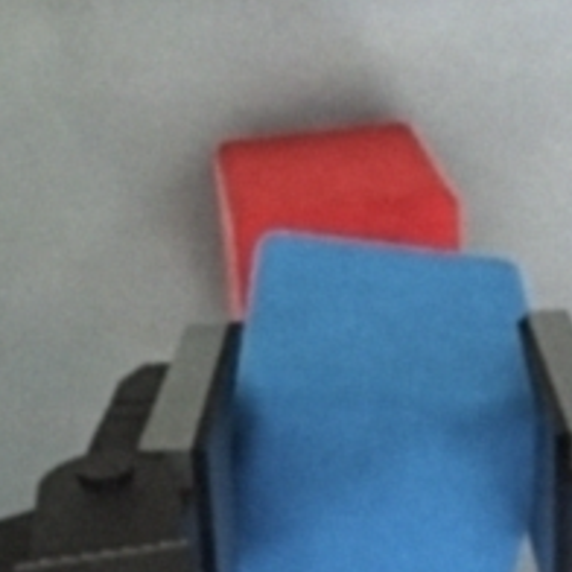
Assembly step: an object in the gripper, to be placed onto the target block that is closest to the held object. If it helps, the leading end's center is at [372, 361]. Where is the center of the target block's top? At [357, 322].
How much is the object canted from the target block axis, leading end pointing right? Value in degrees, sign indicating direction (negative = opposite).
11
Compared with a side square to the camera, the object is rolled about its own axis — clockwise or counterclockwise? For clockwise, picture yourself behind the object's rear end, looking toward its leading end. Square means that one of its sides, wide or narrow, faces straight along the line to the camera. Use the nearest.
Clockwise
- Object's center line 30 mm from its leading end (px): [375, 505]
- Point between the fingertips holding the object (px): [382, 409]
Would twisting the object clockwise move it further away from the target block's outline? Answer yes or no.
Yes
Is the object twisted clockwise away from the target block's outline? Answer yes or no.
Yes
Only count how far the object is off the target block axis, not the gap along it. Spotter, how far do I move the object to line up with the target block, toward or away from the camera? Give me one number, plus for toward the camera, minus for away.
-12.1 mm
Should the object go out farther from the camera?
Yes
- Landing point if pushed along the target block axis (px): [333, 260]
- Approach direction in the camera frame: [-0.24, -0.43, 0.87]
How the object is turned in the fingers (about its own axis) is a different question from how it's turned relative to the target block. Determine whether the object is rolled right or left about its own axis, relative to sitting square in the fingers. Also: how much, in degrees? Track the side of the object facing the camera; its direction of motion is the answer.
Right, 10°
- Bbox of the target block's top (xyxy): [237, 199, 463, 439]
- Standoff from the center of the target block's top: 30.8 mm
